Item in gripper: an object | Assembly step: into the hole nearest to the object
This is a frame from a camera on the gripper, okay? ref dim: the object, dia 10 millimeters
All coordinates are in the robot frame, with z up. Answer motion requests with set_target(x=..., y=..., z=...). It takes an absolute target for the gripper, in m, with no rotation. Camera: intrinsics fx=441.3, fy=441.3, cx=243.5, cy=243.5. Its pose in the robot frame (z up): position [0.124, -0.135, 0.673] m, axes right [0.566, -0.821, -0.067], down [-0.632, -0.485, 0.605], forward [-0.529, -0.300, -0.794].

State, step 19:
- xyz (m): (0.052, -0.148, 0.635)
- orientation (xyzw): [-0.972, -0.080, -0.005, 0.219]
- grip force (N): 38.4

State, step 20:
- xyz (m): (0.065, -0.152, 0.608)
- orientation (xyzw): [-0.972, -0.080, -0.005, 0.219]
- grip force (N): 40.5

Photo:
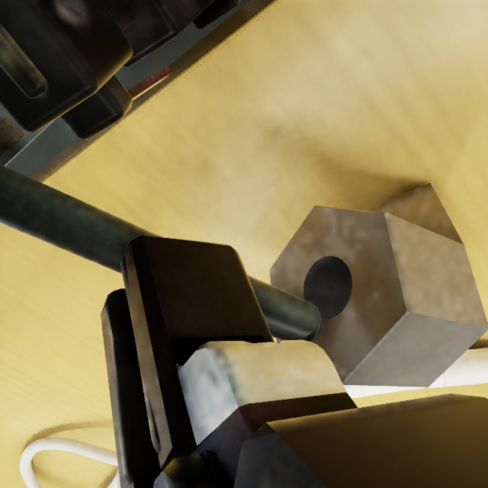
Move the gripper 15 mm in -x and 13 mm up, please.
set_target(x=0.050, y=-0.152, z=0.621)
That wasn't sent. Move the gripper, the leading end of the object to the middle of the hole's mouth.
set_target(x=0.070, y=-0.152, z=0.599)
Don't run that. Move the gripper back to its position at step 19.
set_target(x=0.052, y=-0.148, z=0.635)
